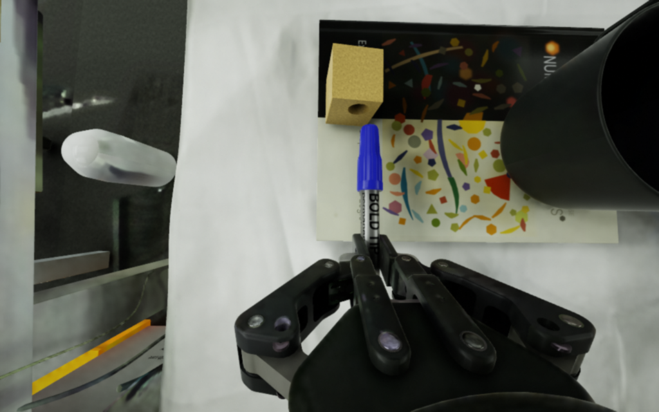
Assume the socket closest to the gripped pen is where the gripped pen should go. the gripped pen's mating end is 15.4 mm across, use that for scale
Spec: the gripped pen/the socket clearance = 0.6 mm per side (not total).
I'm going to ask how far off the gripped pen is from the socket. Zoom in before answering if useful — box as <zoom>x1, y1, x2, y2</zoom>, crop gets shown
<zoom>300, 70, 440, 210</zoom>
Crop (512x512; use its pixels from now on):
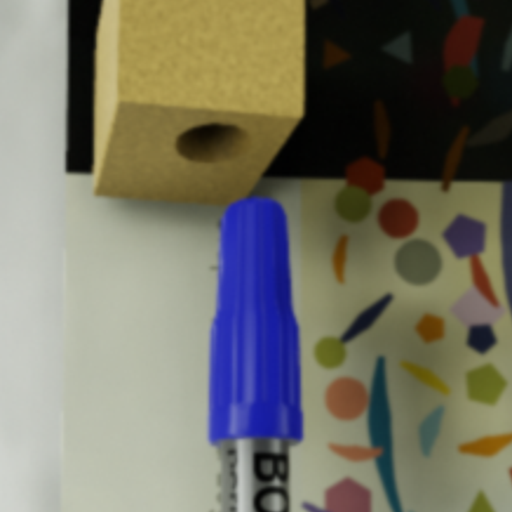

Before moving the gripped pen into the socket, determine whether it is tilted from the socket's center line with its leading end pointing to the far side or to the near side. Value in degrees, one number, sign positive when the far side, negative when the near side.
2

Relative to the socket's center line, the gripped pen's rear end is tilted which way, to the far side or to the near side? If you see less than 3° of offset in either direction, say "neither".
neither

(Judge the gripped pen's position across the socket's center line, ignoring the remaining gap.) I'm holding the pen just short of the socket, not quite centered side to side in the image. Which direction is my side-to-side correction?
Leftward.

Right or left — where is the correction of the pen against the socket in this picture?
Left

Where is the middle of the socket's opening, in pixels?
[213, 144]

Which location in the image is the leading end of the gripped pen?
[253, 210]

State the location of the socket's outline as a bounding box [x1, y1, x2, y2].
[173, 123, 252, 163]

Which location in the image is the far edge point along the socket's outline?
[213, 163]

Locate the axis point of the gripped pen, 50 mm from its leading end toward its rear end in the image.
[254, 443]

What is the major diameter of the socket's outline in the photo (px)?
79 px

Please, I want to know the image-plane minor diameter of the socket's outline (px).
39 px

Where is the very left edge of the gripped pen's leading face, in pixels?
[221, 211]

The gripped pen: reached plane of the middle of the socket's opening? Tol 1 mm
No

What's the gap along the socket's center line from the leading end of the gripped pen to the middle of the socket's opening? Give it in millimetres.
15.1 mm

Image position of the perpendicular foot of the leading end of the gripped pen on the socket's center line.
[212, 212]

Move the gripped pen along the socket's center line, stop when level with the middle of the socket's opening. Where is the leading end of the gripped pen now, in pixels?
[254, 140]
